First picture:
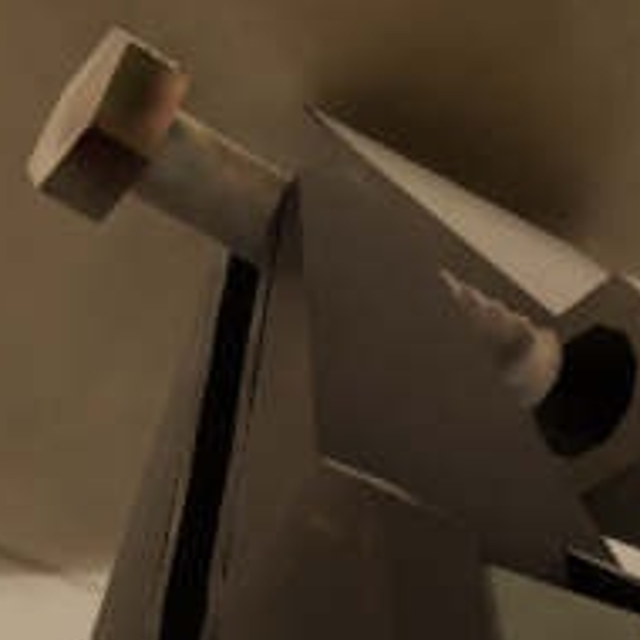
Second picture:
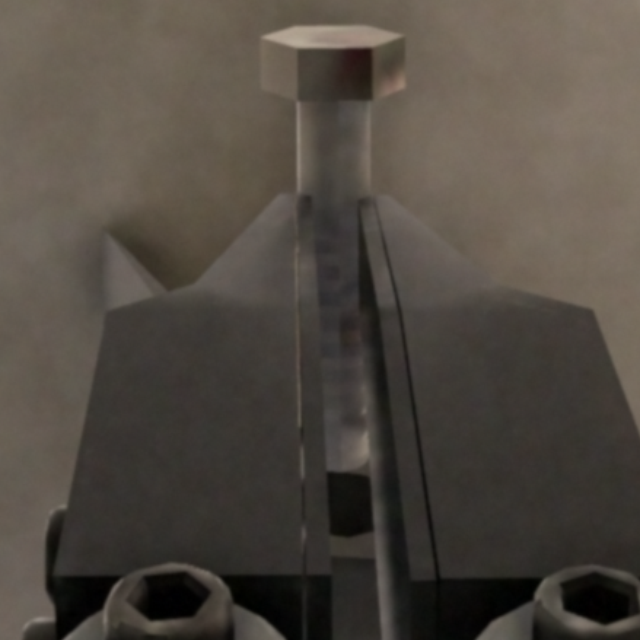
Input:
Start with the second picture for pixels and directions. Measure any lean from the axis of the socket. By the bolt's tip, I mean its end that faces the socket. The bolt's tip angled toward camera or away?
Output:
toward
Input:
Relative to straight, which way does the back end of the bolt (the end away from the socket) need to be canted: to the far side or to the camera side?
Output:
Camera side
